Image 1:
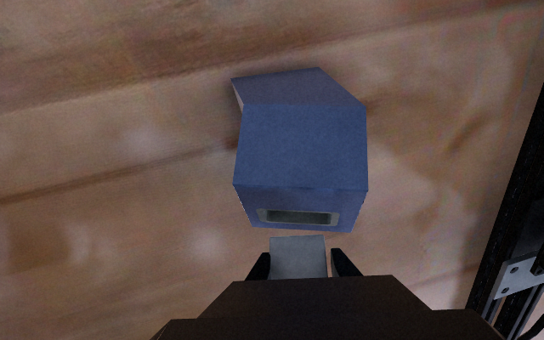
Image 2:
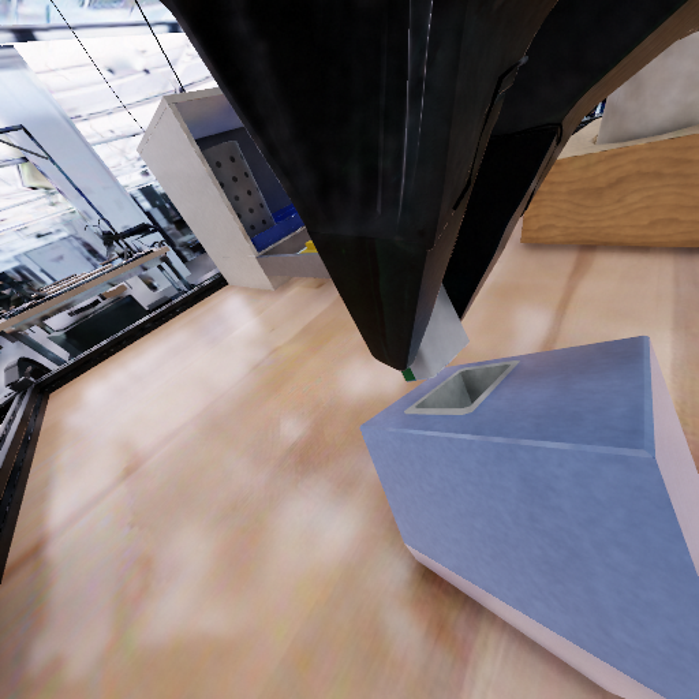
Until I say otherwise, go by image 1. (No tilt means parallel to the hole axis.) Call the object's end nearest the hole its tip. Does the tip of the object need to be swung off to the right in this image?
Yes.
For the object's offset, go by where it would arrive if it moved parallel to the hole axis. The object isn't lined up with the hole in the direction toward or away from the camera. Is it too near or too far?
Too far
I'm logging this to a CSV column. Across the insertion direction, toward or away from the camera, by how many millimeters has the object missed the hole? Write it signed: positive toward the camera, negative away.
-5
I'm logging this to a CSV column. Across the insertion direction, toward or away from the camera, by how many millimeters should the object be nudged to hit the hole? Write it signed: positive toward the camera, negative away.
5
